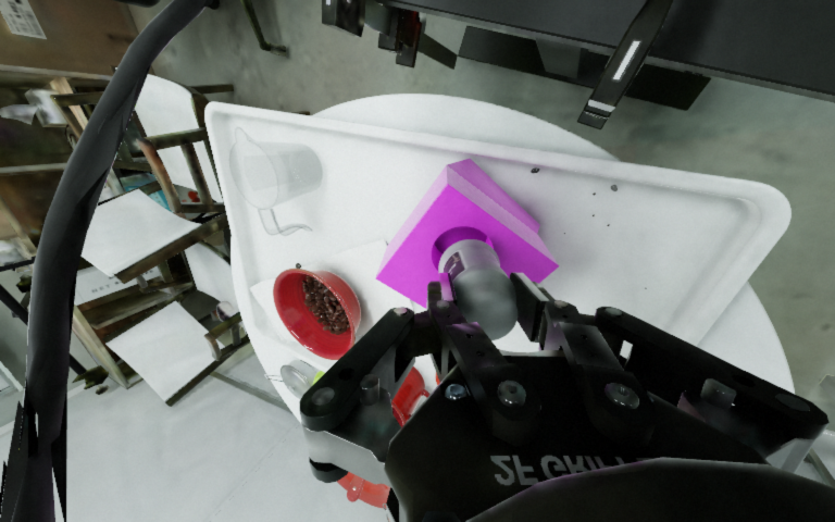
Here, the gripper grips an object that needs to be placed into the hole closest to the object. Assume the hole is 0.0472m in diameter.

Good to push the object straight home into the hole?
No. Tilt the object's tail end 5° to the left and 10° away from the viewer, pivoting on its leading end. Shift the object 0.3 cm to the left and 0.4 cm toward the viewer. Then guide it straight in.
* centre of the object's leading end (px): (468, 267)
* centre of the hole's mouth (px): (462, 254)
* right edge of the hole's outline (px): (493, 250)
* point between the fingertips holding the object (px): (478, 288)
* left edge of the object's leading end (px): (438, 272)
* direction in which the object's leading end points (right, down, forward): [0.02, -0.34, 0.94]
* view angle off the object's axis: 23°
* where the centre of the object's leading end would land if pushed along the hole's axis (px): (467, 259)
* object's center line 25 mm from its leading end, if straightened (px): (471, 287)
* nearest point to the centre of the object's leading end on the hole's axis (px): (463, 263)
